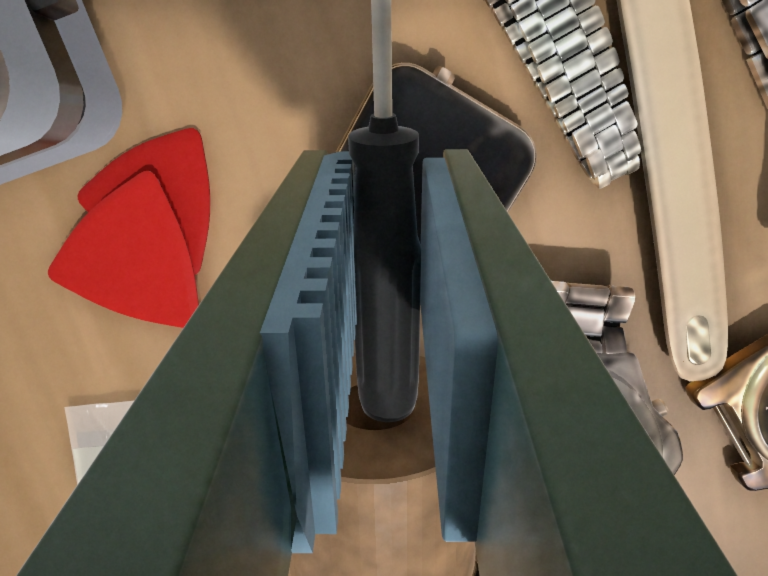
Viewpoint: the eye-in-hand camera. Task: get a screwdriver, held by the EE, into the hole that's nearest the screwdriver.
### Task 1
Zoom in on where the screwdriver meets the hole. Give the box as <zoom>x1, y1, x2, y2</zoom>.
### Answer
<zoom>210, 210, 540, 540</zoom>
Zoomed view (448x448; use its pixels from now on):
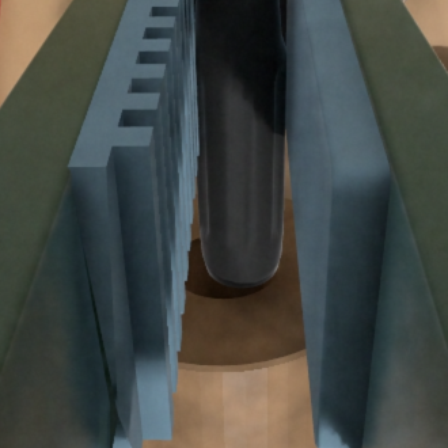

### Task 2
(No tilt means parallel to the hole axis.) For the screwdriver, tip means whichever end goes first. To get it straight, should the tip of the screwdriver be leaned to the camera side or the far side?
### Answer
Lean it 7° to the camera side.

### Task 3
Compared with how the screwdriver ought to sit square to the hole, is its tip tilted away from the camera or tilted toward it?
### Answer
Away from the camera

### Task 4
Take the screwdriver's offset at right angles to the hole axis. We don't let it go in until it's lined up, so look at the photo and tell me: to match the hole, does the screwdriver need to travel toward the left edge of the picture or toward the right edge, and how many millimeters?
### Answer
Toward the left edge, 2 mm

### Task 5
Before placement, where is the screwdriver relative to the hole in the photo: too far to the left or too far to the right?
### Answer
It's too far to the right.

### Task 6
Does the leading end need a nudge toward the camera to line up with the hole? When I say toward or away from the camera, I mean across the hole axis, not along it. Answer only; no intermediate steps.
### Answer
No

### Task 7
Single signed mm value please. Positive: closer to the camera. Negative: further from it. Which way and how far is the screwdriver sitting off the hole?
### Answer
4

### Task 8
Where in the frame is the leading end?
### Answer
(242, 267)

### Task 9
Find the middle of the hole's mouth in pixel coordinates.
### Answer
(225, 263)

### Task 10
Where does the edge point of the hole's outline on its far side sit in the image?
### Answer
(225, 233)

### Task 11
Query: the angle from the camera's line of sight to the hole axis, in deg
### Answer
54 degrees

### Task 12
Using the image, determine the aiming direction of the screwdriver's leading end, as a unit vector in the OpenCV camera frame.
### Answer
[0.02, 0.85, 0.52]

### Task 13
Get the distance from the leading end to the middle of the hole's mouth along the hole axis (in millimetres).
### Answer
3 mm

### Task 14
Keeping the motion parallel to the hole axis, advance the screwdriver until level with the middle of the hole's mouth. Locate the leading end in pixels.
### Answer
(242, 283)
